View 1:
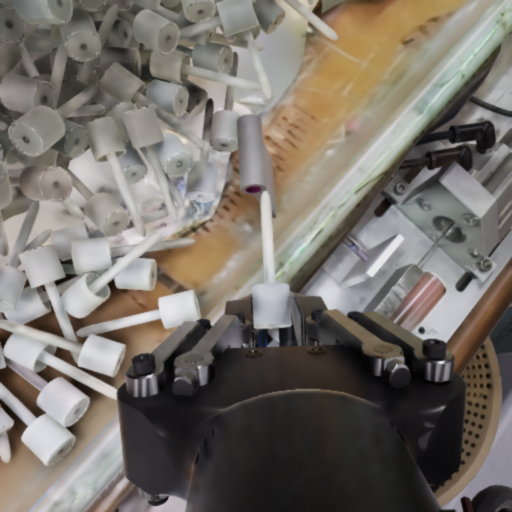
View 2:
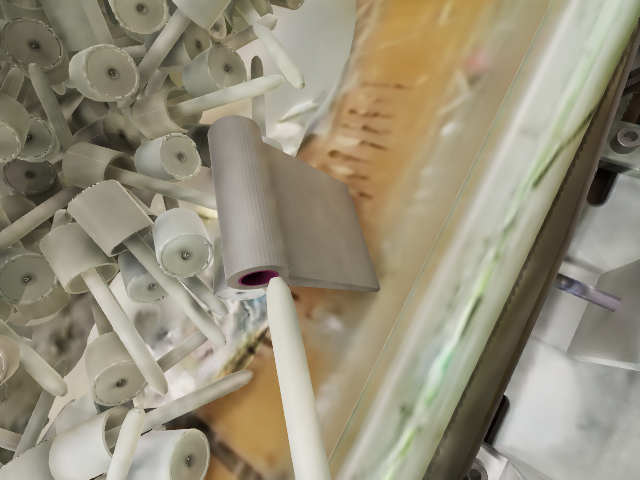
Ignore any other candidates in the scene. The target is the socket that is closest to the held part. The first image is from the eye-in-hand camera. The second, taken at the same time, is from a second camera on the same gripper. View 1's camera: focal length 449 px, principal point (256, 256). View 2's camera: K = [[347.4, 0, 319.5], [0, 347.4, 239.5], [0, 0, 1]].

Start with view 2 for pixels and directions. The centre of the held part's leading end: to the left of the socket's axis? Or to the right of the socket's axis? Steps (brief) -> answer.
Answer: Leading end at (275, 277), socket at (258, 278)
Gap along the axis ≈ 2.7 mm
Pushed straight in, it lands at (273, 265)
Its miss has a component of 16.5 px to the right
Scale that way ≈ 4.59 px/mm
Offset = 16.5 / 4.59 = 3.6 mm
=> Right

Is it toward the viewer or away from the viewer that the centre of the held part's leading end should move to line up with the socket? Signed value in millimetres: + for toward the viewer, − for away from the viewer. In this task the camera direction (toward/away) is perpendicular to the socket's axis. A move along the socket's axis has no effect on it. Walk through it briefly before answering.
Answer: View 2: leading end at (275, 277), socket at (258, 278)
View 1: leading end at (265, 191), socket at (253, 189)
Let g be the gap along the axis, d the offset away from view 2's camera, and s the offset to the right in view 2
s ≈ 3.6 mm
In view 2 it looks 0.4 mm out along the axis: 0.94 g + 0.35 d - 0.01 s = 0.4
In view 1 it looks 6.3 mm across the axis (right is positive): -0.54 d + 0.84 s = 6.3
Solving: g = 2.7 mm, d = -6.1 mm
=> -6.1

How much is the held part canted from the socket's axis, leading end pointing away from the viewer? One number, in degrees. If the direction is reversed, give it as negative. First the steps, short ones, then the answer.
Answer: If it were straight, the held part would be seen about 70° from end-on
It's seen about 72° from end-on
Its back end leans 72 - 70 = 2° away from the viewer, so its leading end points toward the viewer
=> -2
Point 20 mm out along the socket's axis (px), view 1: (255, 223)
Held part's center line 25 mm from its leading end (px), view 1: (267, 234)
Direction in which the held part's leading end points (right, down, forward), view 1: [-0.05, -0.97, 0.24]
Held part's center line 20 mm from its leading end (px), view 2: (294, 376)
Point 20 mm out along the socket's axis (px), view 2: (273, 369)
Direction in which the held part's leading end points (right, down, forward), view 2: [-0.23, -0.89, 0.39]
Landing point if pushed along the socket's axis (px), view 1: (264, 186)
